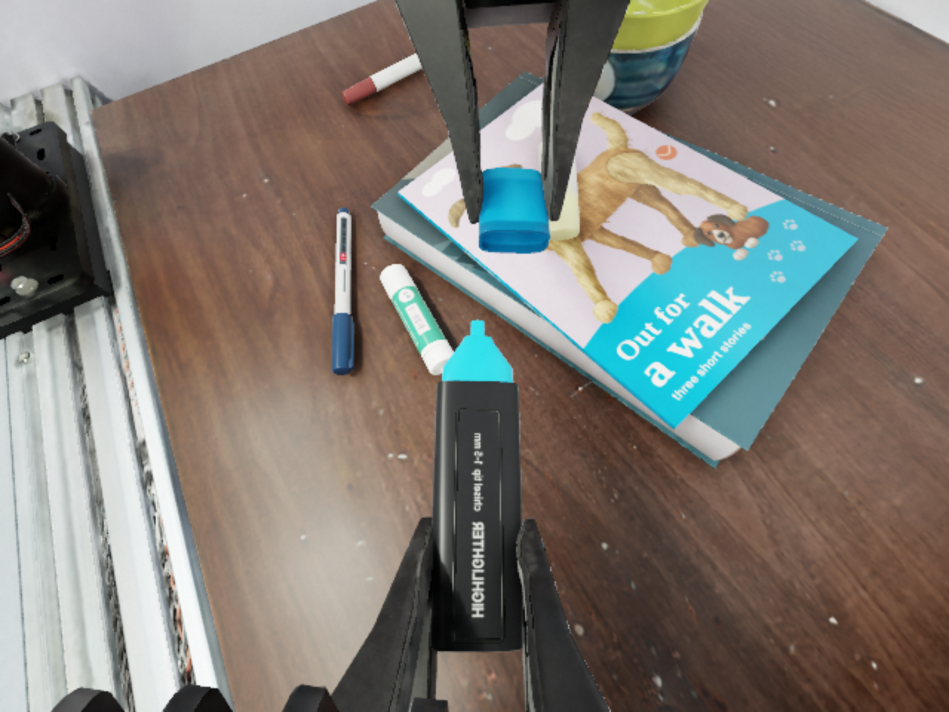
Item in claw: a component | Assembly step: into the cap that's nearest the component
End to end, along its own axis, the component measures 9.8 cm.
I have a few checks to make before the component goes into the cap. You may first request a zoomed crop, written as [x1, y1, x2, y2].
[380, 190, 590, 400]
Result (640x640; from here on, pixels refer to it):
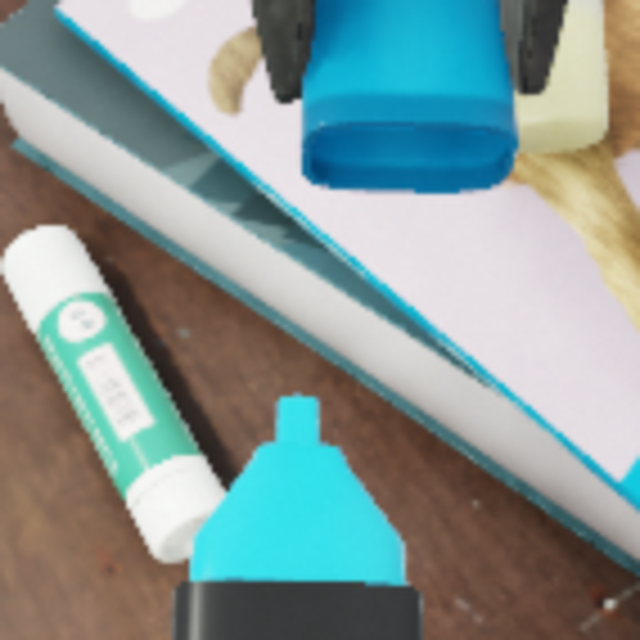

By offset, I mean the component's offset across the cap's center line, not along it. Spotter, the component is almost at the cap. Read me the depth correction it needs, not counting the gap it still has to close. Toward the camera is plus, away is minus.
+2.7 mm

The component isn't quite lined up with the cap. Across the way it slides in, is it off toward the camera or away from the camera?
away

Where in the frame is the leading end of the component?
(298, 395)

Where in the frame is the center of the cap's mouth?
(408, 158)

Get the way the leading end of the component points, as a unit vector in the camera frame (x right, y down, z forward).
[0.01, -0.92, 0.40]

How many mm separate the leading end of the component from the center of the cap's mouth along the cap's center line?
31.4 mm

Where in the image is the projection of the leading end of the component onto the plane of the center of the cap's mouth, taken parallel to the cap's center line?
(295, 177)
